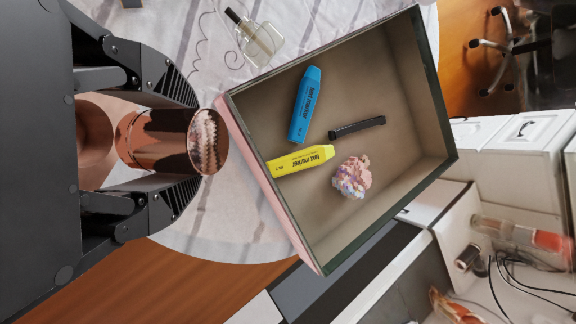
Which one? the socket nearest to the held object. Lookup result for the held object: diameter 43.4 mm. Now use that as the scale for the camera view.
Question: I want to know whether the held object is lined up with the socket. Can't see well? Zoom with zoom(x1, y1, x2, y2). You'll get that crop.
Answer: zoom(0, 14, 310, 324)
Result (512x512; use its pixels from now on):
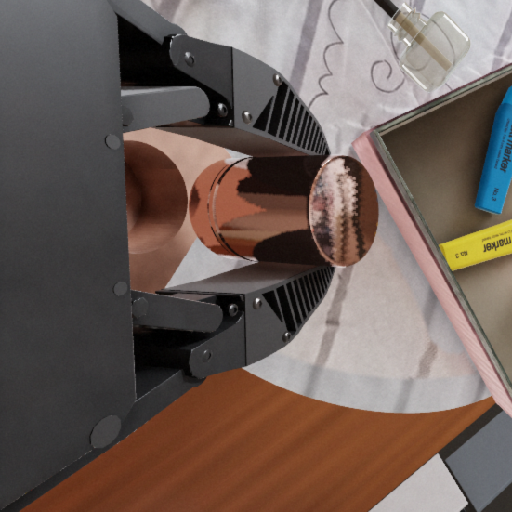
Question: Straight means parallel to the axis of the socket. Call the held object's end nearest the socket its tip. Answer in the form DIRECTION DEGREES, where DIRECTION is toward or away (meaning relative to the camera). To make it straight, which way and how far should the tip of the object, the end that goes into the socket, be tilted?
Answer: toward 11
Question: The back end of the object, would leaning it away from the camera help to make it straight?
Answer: Yes
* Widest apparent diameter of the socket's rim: 116 px
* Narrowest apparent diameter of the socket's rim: 107 px
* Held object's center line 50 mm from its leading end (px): (334, 211)
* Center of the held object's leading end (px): (237, 209)
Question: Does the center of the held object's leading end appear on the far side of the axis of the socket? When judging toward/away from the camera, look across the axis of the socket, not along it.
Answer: Yes
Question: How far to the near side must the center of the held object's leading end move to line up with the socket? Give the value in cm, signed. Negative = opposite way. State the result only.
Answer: 1.39
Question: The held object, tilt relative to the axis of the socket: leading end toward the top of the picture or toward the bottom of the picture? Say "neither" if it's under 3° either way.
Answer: neither
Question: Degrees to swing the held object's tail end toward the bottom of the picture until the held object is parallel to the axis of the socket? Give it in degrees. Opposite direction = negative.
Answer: 1
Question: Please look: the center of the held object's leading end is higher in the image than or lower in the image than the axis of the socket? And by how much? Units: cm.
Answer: Lower, 0.31 cm
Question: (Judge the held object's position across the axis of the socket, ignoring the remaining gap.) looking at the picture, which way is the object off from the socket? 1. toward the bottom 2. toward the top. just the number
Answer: 1
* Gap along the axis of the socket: 3.20 cm
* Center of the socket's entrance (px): (140, 197)
